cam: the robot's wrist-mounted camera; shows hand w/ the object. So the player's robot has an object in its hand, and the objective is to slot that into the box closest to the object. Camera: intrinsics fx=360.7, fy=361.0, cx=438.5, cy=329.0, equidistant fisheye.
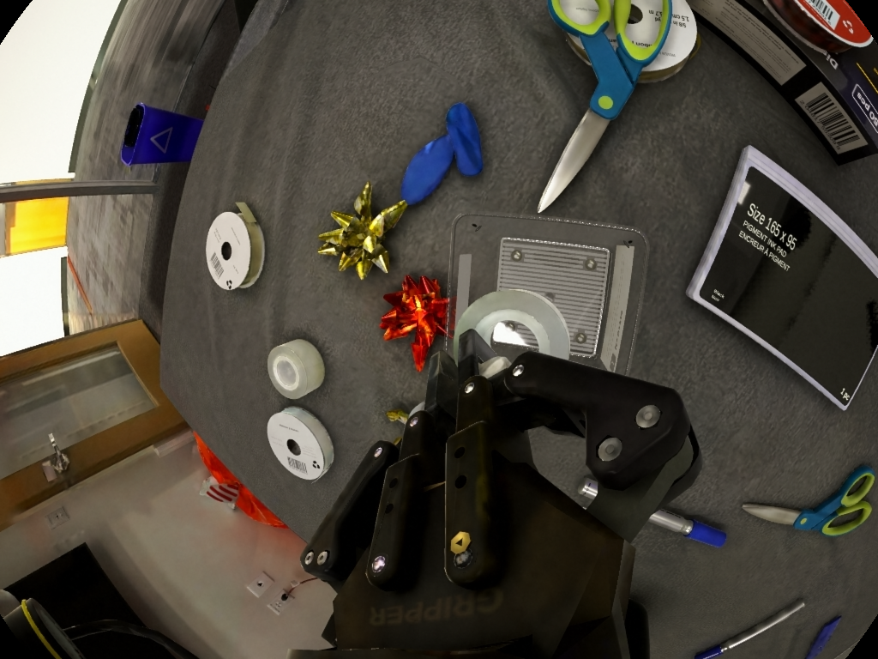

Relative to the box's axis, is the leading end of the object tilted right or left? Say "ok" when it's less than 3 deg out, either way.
ok
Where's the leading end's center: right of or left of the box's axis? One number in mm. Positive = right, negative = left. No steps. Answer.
-10.4
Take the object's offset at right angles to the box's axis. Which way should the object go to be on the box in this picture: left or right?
right
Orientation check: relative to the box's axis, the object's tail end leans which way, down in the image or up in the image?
Up
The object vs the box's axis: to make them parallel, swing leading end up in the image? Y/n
Yes
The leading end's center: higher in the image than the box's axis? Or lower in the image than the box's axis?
Lower
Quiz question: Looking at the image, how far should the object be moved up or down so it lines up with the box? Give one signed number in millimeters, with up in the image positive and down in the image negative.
+12.2 mm
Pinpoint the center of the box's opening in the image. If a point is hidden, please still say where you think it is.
x=540, y=318
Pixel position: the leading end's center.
x=516, y=343
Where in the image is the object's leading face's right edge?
x=570, y=348
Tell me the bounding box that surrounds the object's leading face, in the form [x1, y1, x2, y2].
[465, 289, 570, 394]
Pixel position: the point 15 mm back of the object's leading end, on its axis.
x=510, y=348
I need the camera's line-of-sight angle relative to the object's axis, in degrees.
13 deg
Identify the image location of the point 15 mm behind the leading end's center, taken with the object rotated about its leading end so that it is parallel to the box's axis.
x=511, y=351
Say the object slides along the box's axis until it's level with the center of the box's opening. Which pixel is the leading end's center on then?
x=518, y=339
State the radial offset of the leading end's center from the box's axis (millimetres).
16.0 mm
